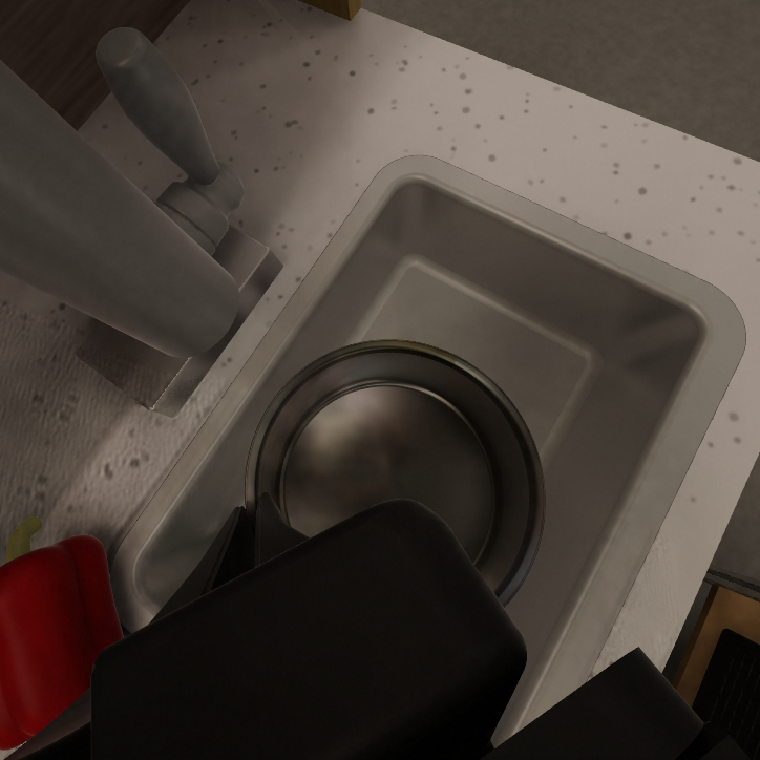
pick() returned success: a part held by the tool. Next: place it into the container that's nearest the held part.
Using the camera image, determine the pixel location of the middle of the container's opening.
(420, 449)
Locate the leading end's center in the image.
(387, 483)
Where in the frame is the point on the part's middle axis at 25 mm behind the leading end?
(393, 474)
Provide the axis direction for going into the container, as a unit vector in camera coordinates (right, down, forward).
[0.11, 0.24, 0.97]
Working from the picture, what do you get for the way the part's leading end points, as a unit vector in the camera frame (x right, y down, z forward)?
[0.00, 0.41, 0.91]
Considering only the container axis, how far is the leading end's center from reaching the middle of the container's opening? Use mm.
Can't tell exactly from nearly end-on: about 13 to 32 mm. A side view would help.
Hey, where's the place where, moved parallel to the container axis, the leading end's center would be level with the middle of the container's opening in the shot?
(389, 481)
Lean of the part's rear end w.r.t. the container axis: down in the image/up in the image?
Up
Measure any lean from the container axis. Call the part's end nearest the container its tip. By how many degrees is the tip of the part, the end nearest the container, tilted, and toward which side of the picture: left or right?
6° to the left
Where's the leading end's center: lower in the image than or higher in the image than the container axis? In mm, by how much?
Lower, 13.4 mm
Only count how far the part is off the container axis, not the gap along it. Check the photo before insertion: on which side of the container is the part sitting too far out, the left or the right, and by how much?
The left, 14.0 mm
